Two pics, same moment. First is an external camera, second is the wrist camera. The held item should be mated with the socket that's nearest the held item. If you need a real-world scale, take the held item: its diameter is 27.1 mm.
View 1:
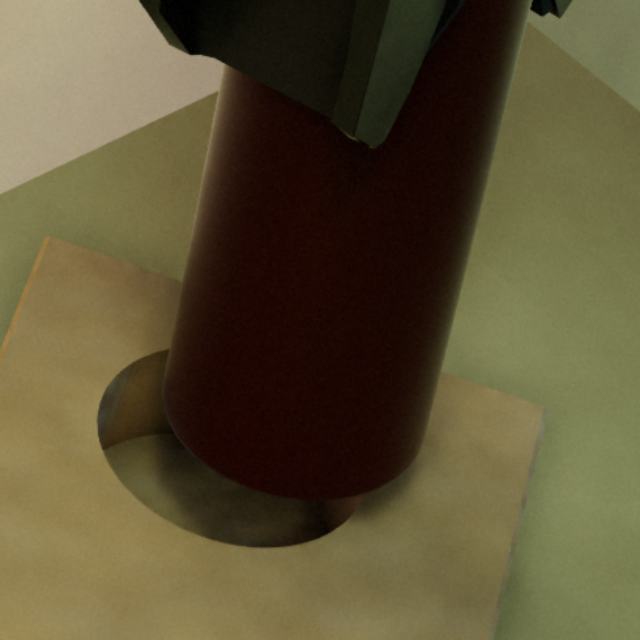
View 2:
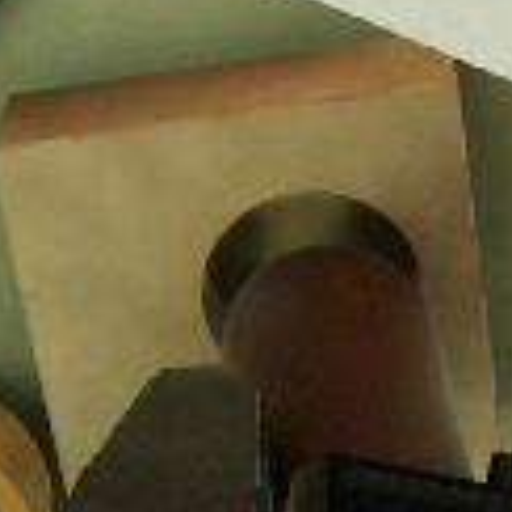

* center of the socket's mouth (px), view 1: (233, 444)
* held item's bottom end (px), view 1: (293, 413)
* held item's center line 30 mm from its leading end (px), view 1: (344, 181)
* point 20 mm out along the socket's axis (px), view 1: (283, 304)
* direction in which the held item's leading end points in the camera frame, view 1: [-0.18, 0.75, 0.64]
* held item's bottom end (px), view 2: (328, 344)
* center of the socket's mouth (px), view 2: (312, 294)
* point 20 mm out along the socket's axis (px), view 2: (313, 367)
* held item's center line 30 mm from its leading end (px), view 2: (338, 439)
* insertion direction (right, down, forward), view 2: [0.00, -0.40, 0.92]
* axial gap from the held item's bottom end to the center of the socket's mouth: 5.5 mm
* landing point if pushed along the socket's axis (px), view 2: (328, 325)
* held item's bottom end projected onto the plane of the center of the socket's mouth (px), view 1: (279, 450)

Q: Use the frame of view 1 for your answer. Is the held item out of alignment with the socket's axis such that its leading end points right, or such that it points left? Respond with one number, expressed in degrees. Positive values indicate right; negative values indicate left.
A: 6.2

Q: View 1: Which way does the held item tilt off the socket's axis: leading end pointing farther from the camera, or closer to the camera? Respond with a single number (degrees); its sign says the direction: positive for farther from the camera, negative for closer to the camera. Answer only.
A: -1.9

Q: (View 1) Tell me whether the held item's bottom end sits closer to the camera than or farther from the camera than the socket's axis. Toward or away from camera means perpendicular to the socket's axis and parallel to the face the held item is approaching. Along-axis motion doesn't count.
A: farther

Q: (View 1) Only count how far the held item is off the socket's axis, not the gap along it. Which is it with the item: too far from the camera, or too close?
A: Too far from the camera, 1.5 mm.

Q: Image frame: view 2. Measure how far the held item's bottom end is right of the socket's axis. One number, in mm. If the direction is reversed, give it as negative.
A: 1.9

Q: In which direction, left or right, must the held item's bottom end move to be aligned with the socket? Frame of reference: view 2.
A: left
